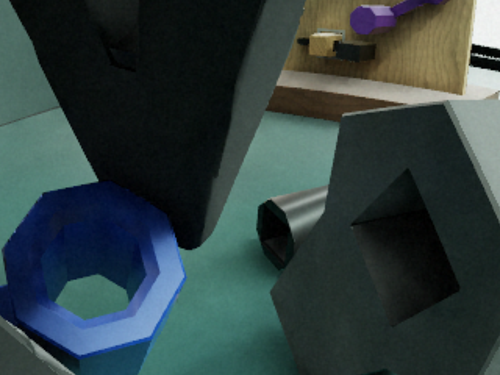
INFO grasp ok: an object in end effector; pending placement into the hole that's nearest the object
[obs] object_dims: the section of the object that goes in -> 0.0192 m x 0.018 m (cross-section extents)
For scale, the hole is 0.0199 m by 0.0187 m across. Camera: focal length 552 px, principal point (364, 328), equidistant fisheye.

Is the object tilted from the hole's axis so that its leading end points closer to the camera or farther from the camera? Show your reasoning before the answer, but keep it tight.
If it were straight, the object would be seen about 79° from end-on
It's seen about 78° from end-on
Its tail end leans 79 - 78 = 1° closer to the camera, so its leading end points farther from the camera
=> farther
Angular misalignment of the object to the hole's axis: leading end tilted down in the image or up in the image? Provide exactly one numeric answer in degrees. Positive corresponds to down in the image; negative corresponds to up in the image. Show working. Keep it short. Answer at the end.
Leading end at (165, 276)
10 mm back along its center line: (84, 295)
If it were straight, that would be at (84, 298)
The difference has a component of 2.7 px up in the image
At about 8.75 px/mm, that's 2.7 / 8.75 = 0.3 mm
Its tail end leans asin(0.3 / 10) = 2° that way, so its leading end points down in the image
=> 2
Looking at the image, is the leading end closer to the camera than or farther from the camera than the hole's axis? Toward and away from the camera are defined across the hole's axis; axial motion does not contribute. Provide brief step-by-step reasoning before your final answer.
Leading end at (165, 276), hole at (399, 253)
Gap along the axis ≈ 35.0 mm
Pushed straight in, it lands at (401, 220)
Its miss has a component of 10.0 px closer to the camera
Scale that way ≈ 3.92 px/mm
Offset = 10.0 / 3.92 = 2.6 mm
=> closer
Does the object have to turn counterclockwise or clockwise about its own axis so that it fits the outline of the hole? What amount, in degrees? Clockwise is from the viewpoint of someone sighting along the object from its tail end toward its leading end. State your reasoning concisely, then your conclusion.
Across its leading end, its midline runs from (154, 236) to (177, 317)
Matched to the hole, that would run from (154, 236) to (177, 317)
So it's rolled about 0°
=> 0°
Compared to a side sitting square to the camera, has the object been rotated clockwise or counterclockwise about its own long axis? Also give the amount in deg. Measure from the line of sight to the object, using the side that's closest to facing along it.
counterclockwise, 18°
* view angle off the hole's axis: 55°
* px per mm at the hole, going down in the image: 6.7
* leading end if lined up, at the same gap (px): (171, 314)
